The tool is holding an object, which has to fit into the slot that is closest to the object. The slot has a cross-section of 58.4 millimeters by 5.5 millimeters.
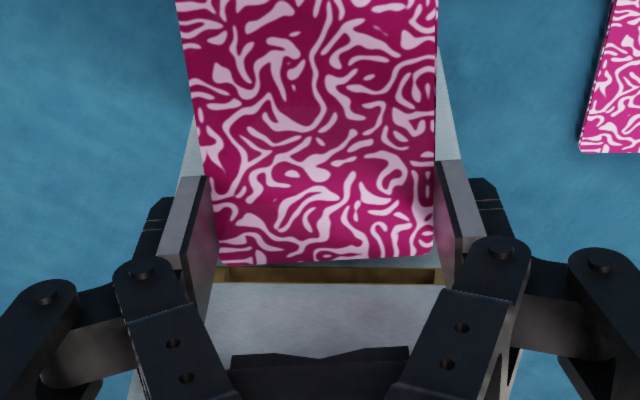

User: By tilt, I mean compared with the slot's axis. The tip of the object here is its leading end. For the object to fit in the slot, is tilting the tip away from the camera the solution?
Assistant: Yes
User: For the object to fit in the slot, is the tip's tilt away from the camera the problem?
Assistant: No
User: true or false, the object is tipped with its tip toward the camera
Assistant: true
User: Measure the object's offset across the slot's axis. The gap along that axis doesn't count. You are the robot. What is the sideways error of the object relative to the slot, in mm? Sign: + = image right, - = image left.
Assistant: -0.7 mm
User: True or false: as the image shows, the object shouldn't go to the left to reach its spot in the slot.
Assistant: True
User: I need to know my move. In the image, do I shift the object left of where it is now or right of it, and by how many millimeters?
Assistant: Right of it, 0.7 mm
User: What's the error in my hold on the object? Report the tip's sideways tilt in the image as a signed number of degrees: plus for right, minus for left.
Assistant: 4°
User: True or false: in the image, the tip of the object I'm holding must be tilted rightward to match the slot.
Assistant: False
